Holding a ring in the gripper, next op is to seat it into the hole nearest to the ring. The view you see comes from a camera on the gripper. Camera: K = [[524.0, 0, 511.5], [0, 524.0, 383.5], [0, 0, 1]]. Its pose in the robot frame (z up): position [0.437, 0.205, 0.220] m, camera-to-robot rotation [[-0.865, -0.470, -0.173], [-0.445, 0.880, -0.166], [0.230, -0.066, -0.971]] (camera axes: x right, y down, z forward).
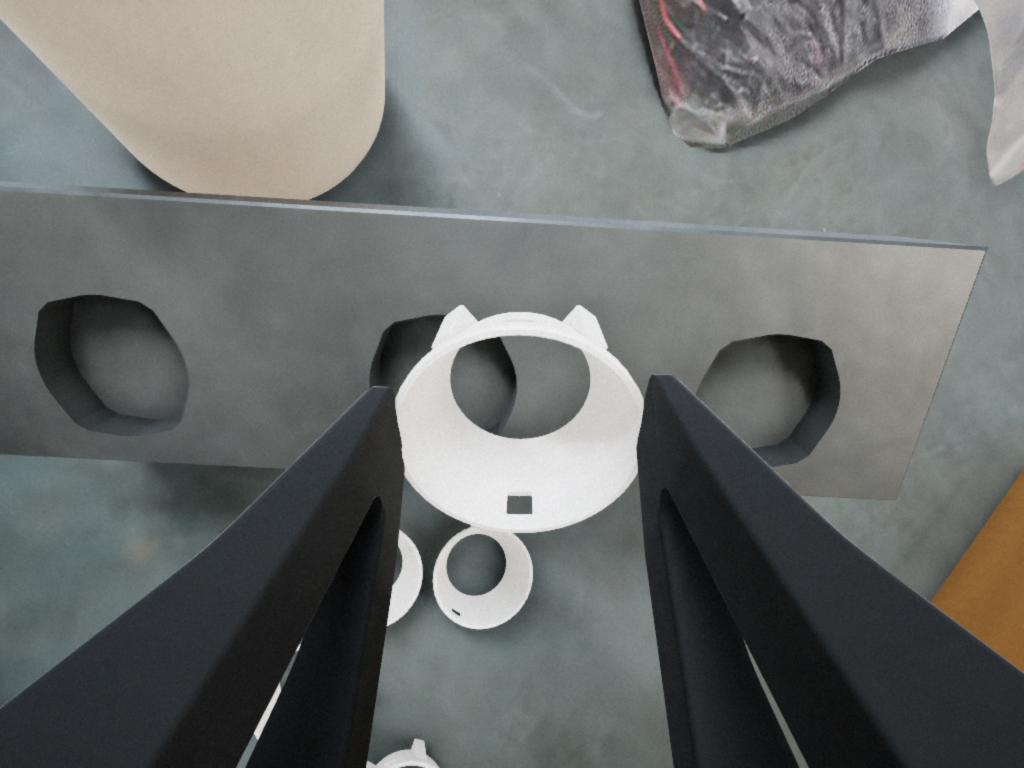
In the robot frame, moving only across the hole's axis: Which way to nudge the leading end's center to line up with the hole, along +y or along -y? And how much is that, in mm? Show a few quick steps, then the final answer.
Move right ≈ -15.3 mm, along [-0.95, -0.29, 0.15]
Move to the far side ≈ 15.2 mm, along [-0.32, 0.84, -0.44]
y: -15.3 × -0.29 + 15.2 × 0.84 = 17.2 mm
=> 17.2 mm +y
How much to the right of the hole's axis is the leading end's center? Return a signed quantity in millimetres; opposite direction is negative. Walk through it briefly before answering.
Leading end at (520, 383), hole at (443, 387)
Gap along the axis ≈ 29.6 mm
Pushed straight in, it lands at (518, 338)
Its miss has a component of 64.9 px right
Scale that way ≈ 4.26 px/mm
Offset = 64.9 / 4.26 = 15.2 mm
=> 15.2
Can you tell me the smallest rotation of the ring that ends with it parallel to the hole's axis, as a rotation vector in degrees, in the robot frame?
[10, 4, -2]
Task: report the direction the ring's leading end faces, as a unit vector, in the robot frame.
[0.08, -0.61, -0.79]
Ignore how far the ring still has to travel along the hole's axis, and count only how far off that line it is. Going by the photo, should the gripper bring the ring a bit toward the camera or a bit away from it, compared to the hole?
A bit away from the camera, 15.2 mm.
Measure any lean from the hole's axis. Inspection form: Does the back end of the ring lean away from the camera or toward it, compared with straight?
The back end leans 11° away from the camera.
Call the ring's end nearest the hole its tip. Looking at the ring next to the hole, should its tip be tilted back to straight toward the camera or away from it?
Its tip should be tilted back away from the camera.
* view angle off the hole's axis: 22°
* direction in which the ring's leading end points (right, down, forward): [0.02, -0.52, 0.85]
